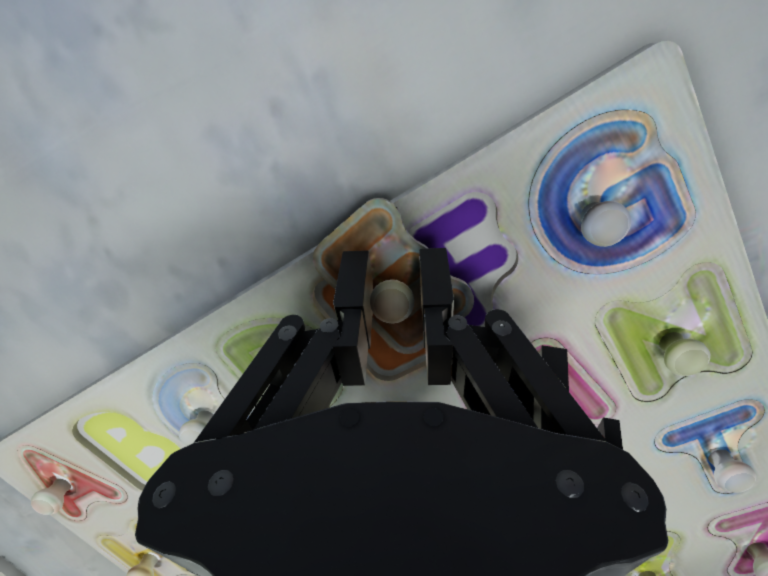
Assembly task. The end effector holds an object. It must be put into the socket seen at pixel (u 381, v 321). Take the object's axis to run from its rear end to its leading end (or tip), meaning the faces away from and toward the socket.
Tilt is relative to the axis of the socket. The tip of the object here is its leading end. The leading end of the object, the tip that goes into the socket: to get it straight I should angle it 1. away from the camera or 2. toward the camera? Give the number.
2
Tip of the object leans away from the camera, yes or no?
Yes
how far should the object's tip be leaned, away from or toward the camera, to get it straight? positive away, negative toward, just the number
-7°
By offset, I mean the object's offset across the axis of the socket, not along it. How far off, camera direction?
20.1 mm too close to the camera.
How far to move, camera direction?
20.1 mm away from the camera.
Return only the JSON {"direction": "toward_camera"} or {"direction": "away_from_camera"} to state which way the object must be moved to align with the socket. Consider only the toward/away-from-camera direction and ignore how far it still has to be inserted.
{"direction": "away_from_camera"}
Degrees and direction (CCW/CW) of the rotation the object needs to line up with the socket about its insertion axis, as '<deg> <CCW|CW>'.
8 CW
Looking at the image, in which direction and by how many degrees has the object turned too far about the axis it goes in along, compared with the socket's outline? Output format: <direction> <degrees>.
counterclockwise 8
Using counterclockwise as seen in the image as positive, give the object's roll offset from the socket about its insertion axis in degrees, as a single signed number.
8
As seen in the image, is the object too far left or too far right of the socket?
Too far right
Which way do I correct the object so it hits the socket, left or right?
left
